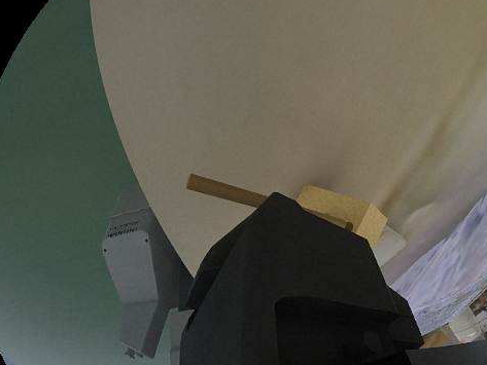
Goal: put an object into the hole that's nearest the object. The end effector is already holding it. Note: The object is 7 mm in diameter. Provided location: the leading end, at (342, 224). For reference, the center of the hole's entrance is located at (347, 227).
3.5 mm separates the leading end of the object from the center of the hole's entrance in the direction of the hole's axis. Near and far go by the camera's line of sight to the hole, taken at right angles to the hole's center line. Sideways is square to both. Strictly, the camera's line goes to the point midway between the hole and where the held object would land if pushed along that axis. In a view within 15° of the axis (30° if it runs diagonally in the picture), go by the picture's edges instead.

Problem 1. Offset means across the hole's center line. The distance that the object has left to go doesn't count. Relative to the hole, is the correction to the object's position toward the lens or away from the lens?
Toward the lens

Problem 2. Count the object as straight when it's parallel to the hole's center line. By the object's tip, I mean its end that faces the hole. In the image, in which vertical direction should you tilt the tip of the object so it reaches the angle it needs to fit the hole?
Down
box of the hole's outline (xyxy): [342, 221, 353, 233]
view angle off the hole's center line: 39 deg
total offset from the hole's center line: 0.0025 m
